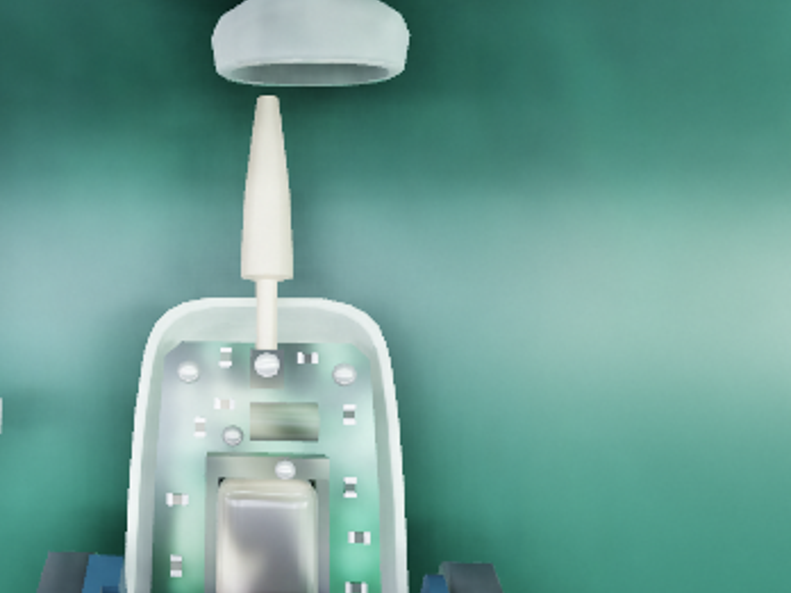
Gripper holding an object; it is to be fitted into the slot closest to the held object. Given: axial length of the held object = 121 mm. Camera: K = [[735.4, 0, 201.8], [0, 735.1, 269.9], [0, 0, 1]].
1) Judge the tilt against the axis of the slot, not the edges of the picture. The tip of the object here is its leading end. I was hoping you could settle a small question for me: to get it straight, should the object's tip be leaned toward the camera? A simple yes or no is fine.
Yes
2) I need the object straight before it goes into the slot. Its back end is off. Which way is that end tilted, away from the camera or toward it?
Toward the camera.
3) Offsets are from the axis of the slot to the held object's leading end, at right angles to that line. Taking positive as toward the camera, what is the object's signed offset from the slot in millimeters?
+2.8 mm
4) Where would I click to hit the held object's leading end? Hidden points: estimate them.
(267, 98)
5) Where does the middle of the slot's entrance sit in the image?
(309, 73)
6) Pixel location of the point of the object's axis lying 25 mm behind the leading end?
(266, 280)
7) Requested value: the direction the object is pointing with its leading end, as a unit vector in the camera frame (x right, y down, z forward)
[0.02, -0.99, 0.15]
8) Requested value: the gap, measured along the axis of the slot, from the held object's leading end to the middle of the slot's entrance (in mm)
4.4
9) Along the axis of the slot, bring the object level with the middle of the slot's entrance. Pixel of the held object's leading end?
(267, 67)
